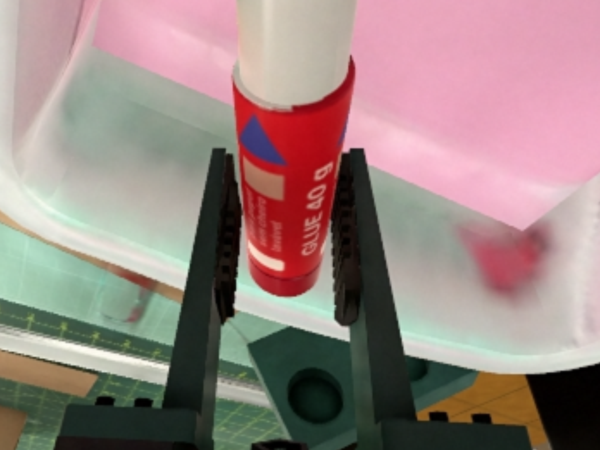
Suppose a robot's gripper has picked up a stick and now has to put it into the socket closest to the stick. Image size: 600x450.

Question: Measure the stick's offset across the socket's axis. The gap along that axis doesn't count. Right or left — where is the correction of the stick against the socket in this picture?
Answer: Right
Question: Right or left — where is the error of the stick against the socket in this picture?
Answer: Left
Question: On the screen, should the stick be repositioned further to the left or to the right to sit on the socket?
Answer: It should be repositioned further to the right.
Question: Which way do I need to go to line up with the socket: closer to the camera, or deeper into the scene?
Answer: Closer to the camera.
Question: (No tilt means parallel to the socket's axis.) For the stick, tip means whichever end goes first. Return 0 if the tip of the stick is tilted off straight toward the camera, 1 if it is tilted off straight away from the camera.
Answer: 1
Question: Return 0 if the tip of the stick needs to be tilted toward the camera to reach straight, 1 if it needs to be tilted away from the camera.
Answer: 0
